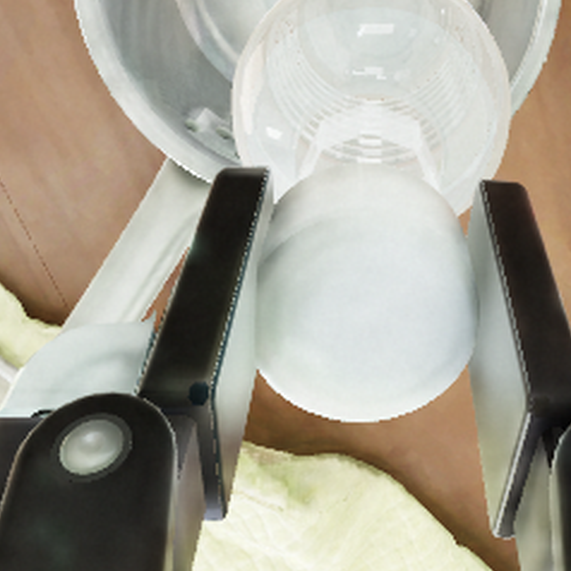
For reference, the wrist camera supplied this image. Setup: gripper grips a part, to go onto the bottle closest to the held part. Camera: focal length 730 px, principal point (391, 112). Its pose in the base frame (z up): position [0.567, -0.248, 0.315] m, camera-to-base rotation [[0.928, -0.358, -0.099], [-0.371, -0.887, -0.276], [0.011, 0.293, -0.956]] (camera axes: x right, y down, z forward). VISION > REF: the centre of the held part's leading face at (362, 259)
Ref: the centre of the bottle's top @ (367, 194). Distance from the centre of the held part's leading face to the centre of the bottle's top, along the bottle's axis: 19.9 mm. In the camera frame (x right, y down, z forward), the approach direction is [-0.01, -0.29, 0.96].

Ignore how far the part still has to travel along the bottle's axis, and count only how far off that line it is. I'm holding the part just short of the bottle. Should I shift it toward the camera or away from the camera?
I should shift it toward the camera.
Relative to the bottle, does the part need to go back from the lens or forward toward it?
Forward toward the lens, 1.6 mm.
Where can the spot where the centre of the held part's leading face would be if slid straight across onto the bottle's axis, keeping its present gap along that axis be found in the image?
(365, 250)
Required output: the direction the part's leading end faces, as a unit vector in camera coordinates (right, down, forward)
[-0.03, -0.27, 0.96]
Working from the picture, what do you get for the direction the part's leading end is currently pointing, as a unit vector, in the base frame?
[-0.03, -0.01, -1.00]
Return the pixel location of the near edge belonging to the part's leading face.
(367, 160)
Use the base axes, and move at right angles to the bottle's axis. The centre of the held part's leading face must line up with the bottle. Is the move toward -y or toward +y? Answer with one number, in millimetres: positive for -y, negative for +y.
-1.3
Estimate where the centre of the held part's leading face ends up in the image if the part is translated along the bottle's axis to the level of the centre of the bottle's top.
(365, 202)
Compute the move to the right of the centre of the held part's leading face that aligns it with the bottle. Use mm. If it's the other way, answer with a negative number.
+0.3
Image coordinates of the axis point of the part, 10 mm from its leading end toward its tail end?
(362, 296)
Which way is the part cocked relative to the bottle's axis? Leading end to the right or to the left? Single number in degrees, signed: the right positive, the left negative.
-1
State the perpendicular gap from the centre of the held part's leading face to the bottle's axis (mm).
1.6
